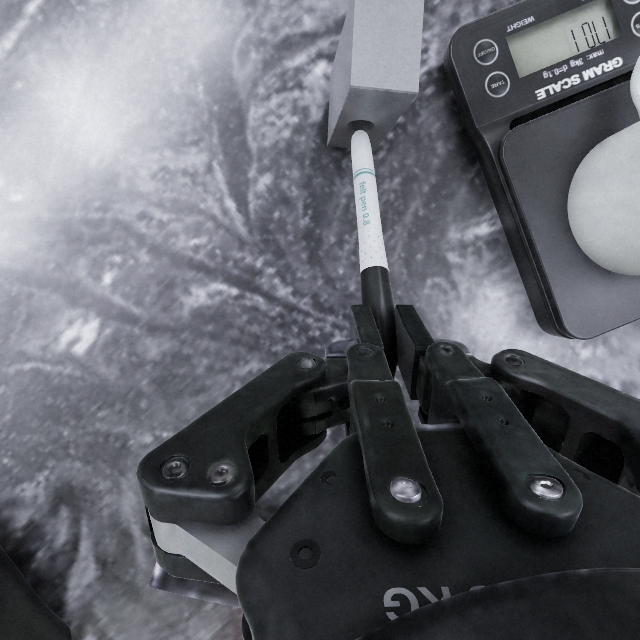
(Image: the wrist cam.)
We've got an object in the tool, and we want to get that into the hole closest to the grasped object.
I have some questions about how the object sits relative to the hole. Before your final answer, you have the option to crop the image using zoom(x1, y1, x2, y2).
zoom(320, 80, 440, 200)
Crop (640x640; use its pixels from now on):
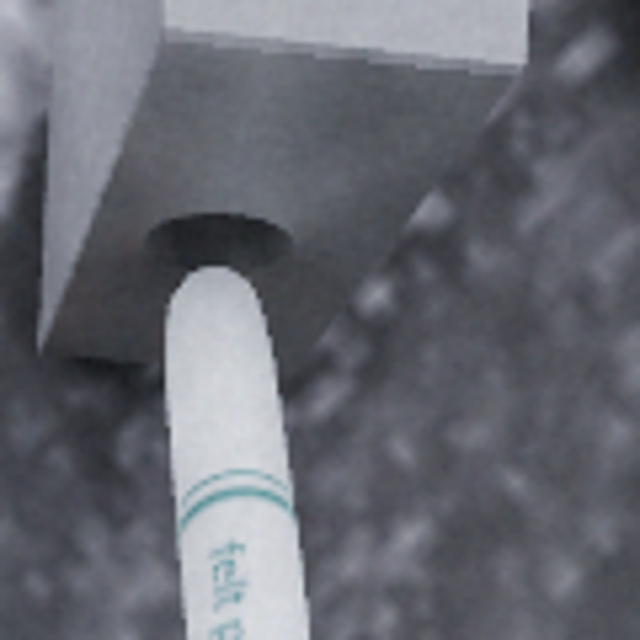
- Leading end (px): (210, 288)
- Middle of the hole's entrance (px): (217, 243)
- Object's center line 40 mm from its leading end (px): (245, 596)
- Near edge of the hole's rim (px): (219, 213)
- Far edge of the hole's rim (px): (216, 272)
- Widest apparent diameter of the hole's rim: 149 px
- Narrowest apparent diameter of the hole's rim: 58 px
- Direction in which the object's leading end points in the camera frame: [-0.04, -0.90, 0.43]
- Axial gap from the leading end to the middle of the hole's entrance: 3.3 mm
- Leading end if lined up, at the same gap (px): (216, 278)
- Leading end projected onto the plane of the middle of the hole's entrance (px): (212, 254)
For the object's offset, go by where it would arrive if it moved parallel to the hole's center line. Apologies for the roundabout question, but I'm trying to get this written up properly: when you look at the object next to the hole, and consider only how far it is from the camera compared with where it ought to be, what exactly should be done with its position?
Move it closer to the camera
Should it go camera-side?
Yes.
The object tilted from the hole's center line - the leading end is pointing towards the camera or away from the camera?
Away
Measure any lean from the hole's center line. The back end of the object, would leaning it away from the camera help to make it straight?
Yes
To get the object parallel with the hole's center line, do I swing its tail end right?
No
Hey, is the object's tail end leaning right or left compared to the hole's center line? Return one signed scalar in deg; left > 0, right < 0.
-7
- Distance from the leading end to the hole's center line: 2.7 mm
